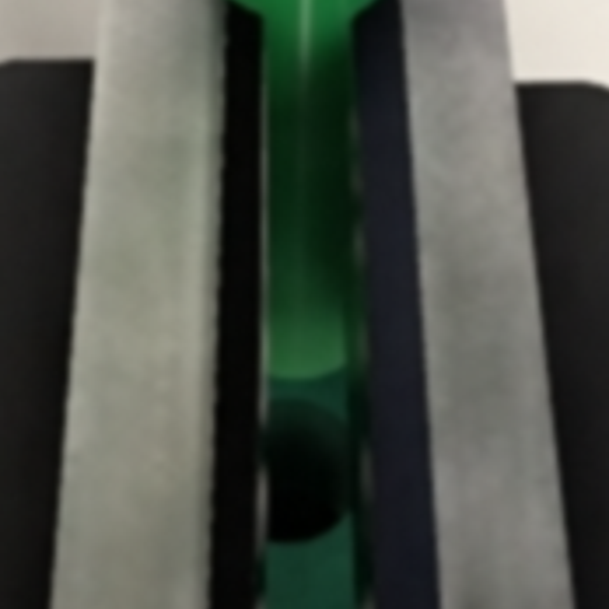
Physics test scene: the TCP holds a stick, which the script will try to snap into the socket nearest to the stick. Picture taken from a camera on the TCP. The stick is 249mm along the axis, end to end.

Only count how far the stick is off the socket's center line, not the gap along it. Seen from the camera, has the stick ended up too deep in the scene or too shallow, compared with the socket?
Too deep
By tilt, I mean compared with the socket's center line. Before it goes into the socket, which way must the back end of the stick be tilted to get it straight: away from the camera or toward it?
The back end must be tilted 16° toward the camera.
